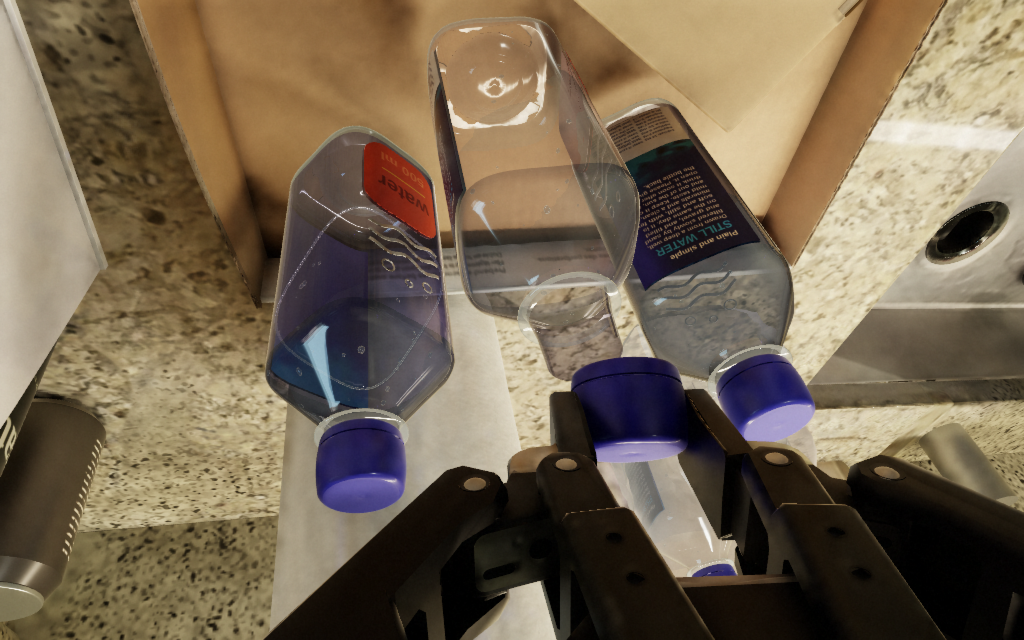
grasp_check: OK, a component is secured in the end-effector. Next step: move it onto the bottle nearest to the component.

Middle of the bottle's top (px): (584, 357)
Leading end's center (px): (624, 374)
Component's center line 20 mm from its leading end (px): (631, 446)
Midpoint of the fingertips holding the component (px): (625, 422)
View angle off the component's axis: 72°
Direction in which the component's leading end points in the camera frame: [-0.02, -0.92, 0.40]
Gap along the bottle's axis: 11.9 mm
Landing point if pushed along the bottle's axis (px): (611, 341)
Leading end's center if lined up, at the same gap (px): (595, 390)

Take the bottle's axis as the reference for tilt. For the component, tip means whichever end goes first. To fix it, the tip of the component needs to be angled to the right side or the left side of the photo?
It needs to be angled to the left side.

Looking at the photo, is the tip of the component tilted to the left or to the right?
To the right.

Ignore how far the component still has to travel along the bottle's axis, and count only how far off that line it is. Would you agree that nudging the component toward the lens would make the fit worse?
Yes

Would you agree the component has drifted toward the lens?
Yes

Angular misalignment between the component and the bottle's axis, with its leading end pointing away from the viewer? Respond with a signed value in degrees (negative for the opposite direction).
-15

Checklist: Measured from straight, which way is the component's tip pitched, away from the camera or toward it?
The tip is pitched 15° toward the camera.
